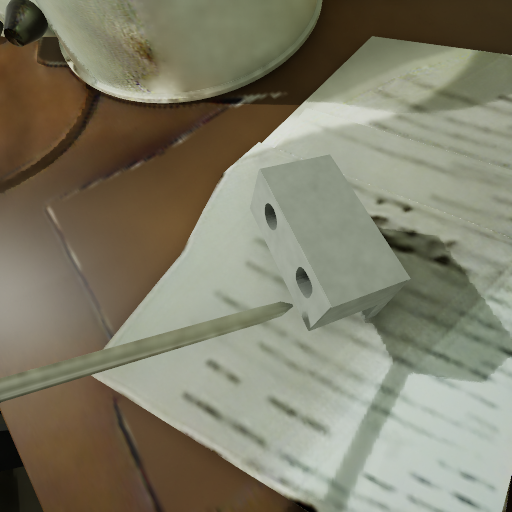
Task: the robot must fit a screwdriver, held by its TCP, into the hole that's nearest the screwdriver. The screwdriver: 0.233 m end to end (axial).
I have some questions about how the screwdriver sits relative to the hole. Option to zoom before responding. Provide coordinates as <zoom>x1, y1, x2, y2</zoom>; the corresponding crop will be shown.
<zoom>200, 230, 330, 360</zoom>
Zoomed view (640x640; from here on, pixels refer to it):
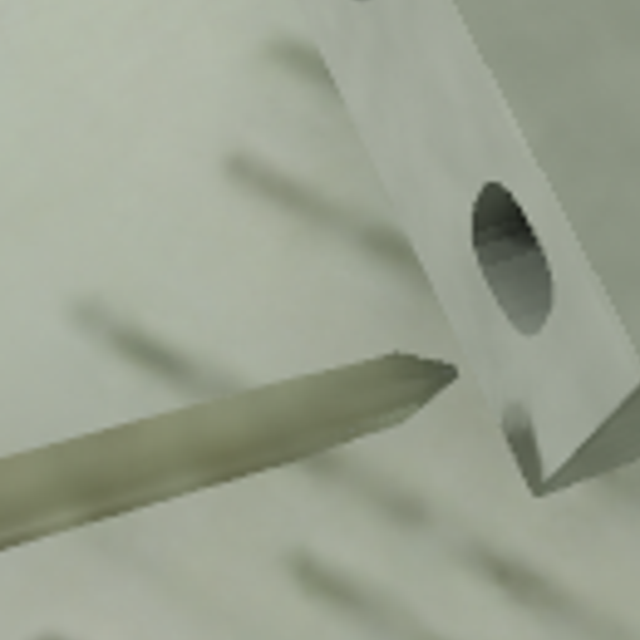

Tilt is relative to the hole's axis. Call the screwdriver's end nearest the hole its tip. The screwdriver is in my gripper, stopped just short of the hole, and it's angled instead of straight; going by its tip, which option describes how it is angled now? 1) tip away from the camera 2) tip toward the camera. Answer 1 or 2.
1

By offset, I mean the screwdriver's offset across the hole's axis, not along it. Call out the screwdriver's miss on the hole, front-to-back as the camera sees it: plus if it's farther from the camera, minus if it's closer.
+6.3 mm

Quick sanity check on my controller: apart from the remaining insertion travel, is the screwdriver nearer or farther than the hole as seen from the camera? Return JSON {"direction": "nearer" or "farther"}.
{"direction": "farther"}

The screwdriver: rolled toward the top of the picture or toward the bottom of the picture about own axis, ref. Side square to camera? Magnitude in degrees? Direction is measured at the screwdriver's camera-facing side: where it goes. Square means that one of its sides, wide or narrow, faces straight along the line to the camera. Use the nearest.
Hard to tell from this view: somewhere between 34 degrees up and 1 degree up. I'd look again from closer, or from another side.
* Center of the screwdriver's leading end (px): (454, 372)
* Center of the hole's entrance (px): (510, 259)
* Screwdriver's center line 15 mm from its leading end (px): (279, 423)
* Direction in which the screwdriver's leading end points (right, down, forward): [0.86, -0.17, 0.47]
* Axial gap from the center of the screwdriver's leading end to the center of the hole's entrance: 4.4 mm
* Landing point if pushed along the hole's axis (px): (507, 353)
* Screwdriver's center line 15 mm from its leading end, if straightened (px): (269, 437)
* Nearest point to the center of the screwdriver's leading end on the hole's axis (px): (456, 277)
